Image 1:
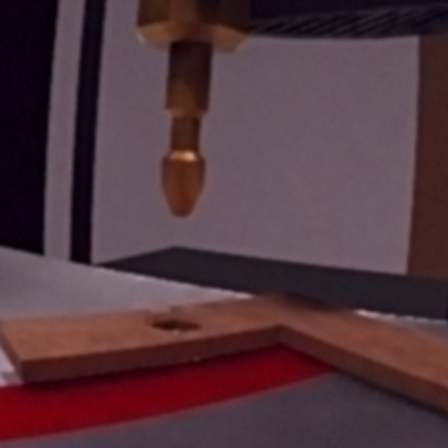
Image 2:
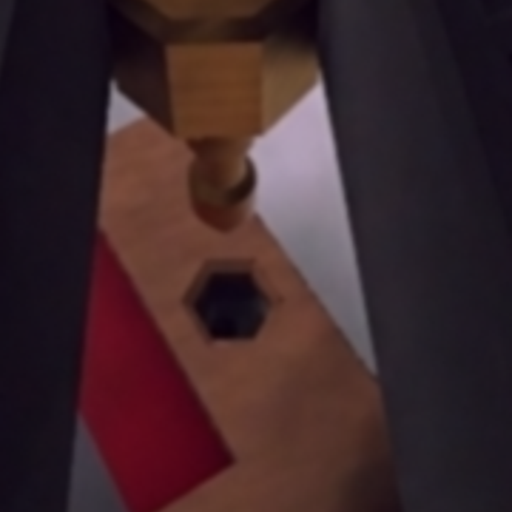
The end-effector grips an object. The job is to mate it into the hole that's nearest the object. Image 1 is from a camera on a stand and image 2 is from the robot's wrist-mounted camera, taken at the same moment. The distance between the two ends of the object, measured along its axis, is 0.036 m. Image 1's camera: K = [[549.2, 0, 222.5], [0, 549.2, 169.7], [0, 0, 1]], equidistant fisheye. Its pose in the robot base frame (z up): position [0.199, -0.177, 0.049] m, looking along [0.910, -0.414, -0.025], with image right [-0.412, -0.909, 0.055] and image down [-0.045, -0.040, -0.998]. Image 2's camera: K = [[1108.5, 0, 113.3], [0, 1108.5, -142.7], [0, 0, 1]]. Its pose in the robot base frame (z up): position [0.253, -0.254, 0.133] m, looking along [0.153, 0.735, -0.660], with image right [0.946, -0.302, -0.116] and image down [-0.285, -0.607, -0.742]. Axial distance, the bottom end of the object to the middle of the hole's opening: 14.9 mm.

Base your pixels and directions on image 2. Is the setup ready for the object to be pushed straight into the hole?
Yes. It's lined up and straight, so push it straight in.
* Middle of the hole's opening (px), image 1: [176, 321]
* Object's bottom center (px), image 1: [180, 216]
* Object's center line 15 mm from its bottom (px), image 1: [187, 106]
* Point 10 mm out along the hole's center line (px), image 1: [179, 251]
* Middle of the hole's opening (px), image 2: [232, 300]
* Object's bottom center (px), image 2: [224, 221]
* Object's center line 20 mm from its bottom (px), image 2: [217, 89]
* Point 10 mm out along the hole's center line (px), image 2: [227, 249]
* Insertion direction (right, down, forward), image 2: [0.12, 0.74, 0.66]
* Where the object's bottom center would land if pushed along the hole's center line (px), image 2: [232, 299]
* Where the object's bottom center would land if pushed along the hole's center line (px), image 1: [175, 321]
